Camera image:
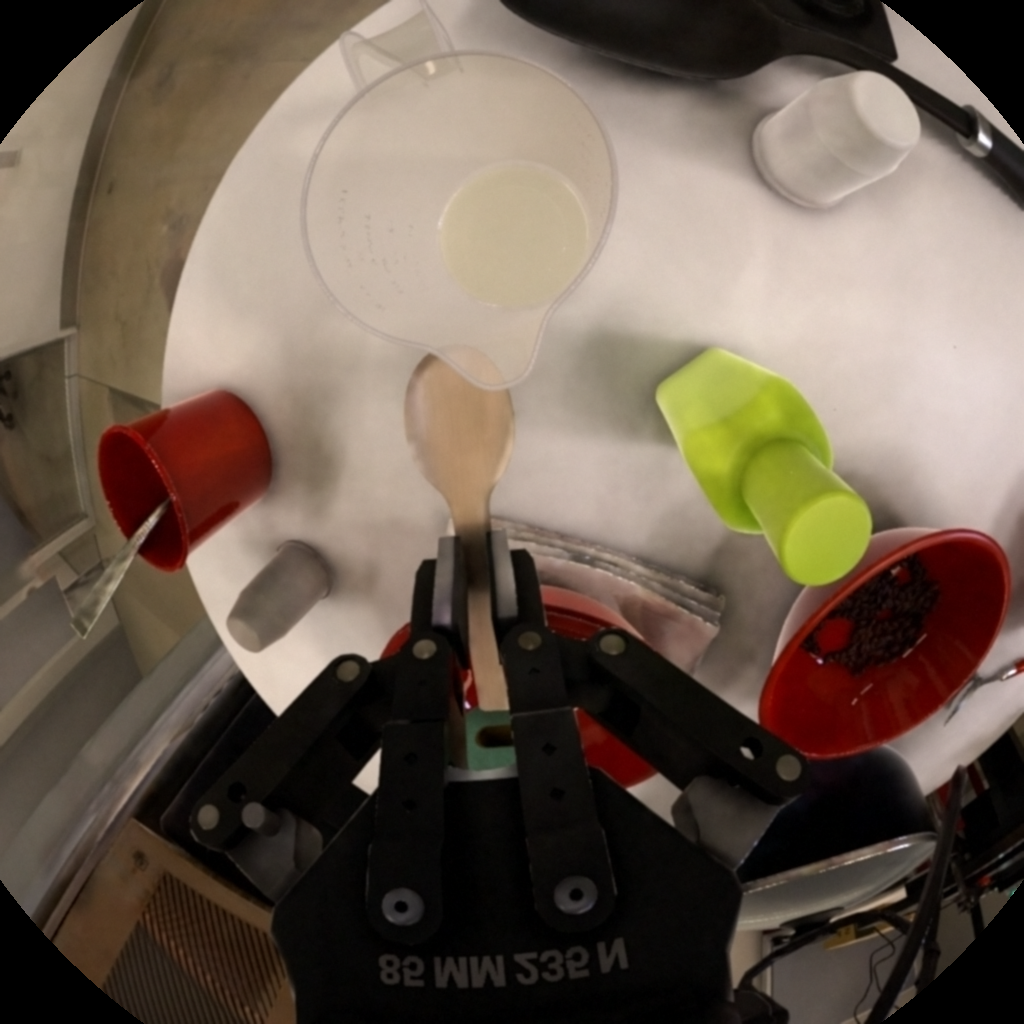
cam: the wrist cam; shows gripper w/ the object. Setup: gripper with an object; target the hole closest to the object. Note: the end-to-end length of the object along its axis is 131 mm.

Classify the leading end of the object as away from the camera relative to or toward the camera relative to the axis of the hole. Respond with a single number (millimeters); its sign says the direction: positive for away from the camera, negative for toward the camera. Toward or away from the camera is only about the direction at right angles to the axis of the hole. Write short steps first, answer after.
Leading end at (496, 707), hole at (499, 736)
Gap along the axis ≈ 21.8 mm
Pushed straight in, it lands at (505, 738)
Its miss has a component of 3.7 px toward the camera
Scale that way ≈ 1.84 px/mm
Offset = 3.7 / 1.84 = 2.0 mm
So: -2.0
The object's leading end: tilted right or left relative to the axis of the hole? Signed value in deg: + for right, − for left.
-6
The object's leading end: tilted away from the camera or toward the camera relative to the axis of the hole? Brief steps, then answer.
If it were straight, the object would be seen about 40° from end-on
It's seen about 48° from end-on
Its tail end leans 48 - 40 = 8° away from the camera, so its leading end points toward the camera
So: Toward
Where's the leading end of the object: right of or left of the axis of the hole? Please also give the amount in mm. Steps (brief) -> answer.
Leading end at (496, 707), hole at (499, 736)
Gap along the axis ≈ 21.8 mm
Pushed straight in, it lands at (505, 738)
Its miss has a component of 5.5 px right
Scale that way ≈ 2.35 px/mm
Offset = 5.5 / 2.35 = 2.3 mm
So: 2.3 mm right
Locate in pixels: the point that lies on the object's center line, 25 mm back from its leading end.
(489, 657)
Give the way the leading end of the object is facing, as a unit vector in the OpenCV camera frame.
[0.09, 0.96, 0.28]
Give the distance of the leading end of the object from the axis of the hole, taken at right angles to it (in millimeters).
3.1
